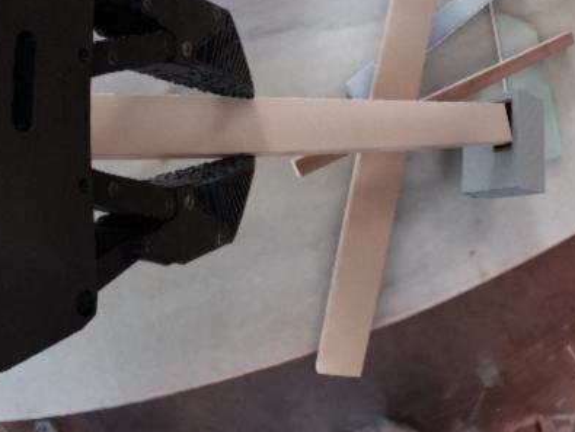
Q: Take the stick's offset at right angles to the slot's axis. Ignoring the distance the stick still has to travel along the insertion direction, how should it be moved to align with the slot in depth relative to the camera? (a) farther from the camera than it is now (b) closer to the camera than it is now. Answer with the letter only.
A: a

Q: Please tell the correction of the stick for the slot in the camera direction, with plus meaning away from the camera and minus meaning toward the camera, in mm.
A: +3 mm

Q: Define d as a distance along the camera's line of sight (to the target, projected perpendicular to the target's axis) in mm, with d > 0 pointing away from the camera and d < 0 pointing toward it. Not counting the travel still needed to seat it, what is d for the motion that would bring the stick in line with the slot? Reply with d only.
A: 3

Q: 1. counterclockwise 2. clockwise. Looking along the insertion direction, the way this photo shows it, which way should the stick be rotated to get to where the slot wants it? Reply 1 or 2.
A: 2

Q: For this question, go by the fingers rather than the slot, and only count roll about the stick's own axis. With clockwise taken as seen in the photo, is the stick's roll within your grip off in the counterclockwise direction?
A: Yes

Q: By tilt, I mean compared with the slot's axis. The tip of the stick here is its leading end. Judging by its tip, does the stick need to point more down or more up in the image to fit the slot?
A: down

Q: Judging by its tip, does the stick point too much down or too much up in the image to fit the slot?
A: up

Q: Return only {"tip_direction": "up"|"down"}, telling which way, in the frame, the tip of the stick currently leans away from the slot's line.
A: {"tip_direction": "up"}
